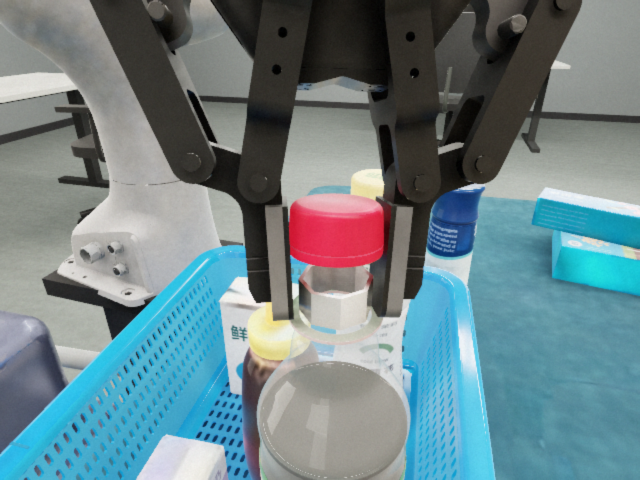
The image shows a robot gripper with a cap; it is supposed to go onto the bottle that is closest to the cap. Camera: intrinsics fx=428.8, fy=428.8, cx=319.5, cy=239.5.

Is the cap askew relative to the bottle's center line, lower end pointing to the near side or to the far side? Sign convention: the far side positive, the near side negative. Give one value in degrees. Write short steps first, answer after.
If it were straight, the cap would be seen about 62° from end-on
It's seen about 70° from end-on
Its top leans 70 - 62 = 8° to the far side, so its lower end points to the near side
So: -8
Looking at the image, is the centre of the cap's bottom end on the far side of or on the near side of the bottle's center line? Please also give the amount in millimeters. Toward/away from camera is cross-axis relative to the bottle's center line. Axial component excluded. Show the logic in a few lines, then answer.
Lower end at (335,250), bottle at (336,277)
Gap along the axis ≈ 10.2 mm
Pushed straight on, it lands at (334,277)
Its miss has a component of 0.3 px to the far side
Scale that way ≈ 1.58 px/mm
Offset = 0.3 / 1.58 = 0.2 mm
So: Far side, 0.2 mm
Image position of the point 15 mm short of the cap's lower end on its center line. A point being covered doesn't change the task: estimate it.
(336,205)
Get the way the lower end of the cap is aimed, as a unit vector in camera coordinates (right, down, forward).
[-0.02, 0.95, 0.32]
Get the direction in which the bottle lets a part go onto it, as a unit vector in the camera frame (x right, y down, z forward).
[0.00, 0.89, 0.45]
